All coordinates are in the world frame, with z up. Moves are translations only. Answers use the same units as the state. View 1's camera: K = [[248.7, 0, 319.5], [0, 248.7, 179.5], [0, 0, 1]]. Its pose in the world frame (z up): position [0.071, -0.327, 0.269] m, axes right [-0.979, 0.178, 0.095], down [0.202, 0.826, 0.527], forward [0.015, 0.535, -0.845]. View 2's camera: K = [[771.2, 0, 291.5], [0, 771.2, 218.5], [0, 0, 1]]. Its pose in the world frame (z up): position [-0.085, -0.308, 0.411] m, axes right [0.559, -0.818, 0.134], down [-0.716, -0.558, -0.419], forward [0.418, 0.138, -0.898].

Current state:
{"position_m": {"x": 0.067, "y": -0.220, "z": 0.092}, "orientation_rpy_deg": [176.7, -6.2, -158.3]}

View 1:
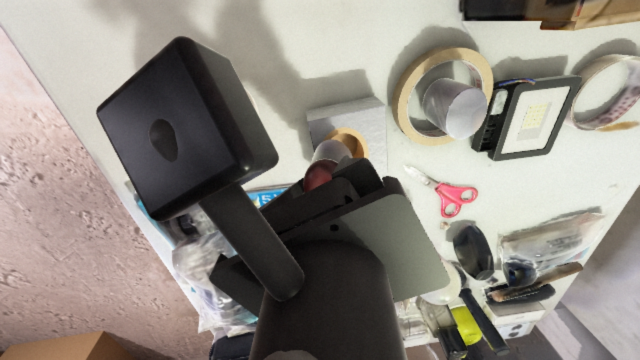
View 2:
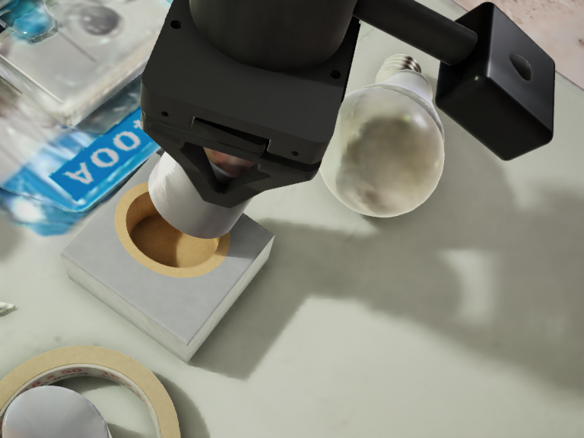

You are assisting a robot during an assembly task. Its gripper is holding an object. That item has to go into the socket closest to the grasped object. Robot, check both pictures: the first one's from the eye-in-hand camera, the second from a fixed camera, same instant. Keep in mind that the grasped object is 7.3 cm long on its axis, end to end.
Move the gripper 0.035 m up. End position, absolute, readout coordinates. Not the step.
{"x": 0.067, "y": -0.220, "z": 0.127}

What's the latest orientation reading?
[176.7, -6.2, -158.3]
